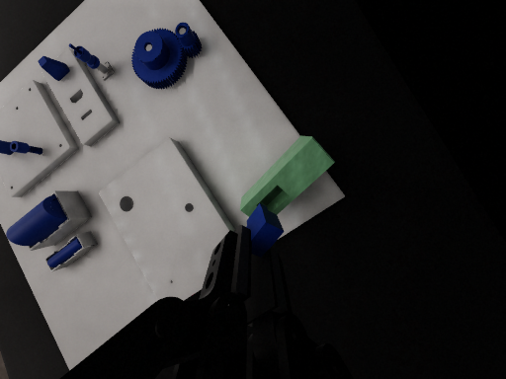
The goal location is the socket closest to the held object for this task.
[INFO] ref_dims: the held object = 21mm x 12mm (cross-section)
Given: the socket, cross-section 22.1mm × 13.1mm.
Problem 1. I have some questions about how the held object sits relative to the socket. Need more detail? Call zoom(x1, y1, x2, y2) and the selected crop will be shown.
zoom(220, 160, 320, 260)
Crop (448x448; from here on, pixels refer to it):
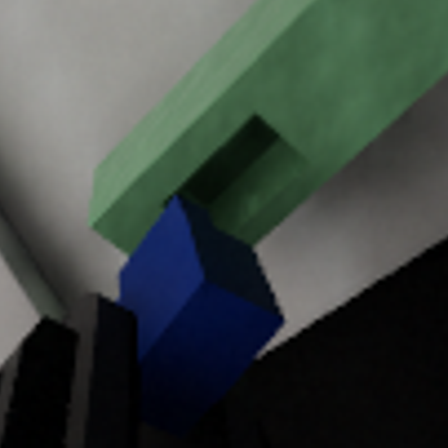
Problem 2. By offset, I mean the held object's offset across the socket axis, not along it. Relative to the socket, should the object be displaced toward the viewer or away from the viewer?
Toward the viewer
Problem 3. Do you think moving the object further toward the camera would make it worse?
No
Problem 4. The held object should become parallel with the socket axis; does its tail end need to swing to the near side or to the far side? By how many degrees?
Near side, 2.2 degrees
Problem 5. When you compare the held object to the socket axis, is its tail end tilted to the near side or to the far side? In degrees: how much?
Far side, 2.2 degrees
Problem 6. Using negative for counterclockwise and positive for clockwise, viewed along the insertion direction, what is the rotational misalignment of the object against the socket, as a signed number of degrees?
-9.0°
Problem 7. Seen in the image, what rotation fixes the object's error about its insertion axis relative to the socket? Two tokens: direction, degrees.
clockwise 9.0
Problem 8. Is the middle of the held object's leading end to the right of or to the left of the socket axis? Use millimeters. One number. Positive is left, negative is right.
12.5
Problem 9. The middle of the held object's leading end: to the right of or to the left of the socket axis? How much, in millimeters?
Left, 12.5 mm
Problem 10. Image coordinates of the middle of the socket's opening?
(235, 184)
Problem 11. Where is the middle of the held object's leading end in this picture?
(167, 245)
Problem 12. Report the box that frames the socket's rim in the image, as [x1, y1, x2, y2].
[160, 112, 310, 249]
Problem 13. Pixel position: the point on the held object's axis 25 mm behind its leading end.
(193, 357)
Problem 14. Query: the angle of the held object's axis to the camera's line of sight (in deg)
33.0 degrees
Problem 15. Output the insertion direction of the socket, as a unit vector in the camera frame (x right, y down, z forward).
[-0.02, -0.36, 0.93]
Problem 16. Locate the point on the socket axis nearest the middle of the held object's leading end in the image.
(244, 211)
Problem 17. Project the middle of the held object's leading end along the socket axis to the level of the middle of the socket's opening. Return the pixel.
(164, 215)
